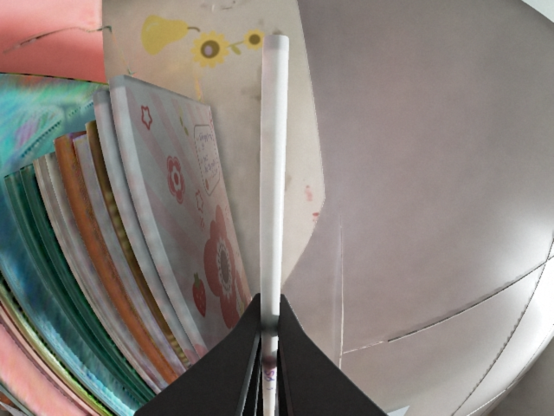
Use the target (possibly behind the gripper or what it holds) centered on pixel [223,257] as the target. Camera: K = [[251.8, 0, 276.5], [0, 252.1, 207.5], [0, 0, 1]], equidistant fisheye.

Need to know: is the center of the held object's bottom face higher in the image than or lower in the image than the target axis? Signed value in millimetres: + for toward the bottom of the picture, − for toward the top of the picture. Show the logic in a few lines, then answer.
Leading end at [267, 256], target at [223, 257]
Gap along the axis ≈ 30.7 mm
Pushed straight on, it lands at [222, 263]
Its miss has a component of 5.1 px toward the bottom of the picture
Scale that way ≈ 1.48 px/mm
Offset = 5.1 / 1.48 = 3.4 mm
Answer: 3.4
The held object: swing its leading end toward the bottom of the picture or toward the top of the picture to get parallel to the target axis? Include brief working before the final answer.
Leading end at [267, 256]
10 mm back along its center line: [283, 256]
If it were straight, that would be at [283, 253]
The difference has a component of 2.9 px toward the bottom of the picture
At about 1.52 px/mm, that's 2.9 / 1.52 = 1.9 mm
Its rear end leans asin(1.9 / 10) = 11° that way, so its leading end points toward the top of the picture
Answer: Down
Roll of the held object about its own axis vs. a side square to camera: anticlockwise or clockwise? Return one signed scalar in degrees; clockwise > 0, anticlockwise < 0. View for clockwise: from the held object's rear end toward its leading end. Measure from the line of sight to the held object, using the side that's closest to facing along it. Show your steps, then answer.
Across its leading end, its midline runs from [267, 354] to [271, 80]
Square to the camera, that would run from [265, 401] to [272, 111]
So it's rolled about 32° anticlockwise
Answer: -32
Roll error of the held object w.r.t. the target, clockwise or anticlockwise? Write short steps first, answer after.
Across its leading end, its midline runs from [267, 354] to [271, 80]
Matched to the target, that would run from [267, 357] to [271, 81]
So it's rolled about 2° anticlockwise
Answer: Anticlockwise
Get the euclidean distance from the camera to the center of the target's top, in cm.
17.4 cm
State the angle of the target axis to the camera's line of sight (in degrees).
78°
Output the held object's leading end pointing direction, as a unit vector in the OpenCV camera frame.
[-1.00, -0.03, -0.01]
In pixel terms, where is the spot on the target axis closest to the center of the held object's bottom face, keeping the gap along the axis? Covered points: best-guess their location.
[267, 251]
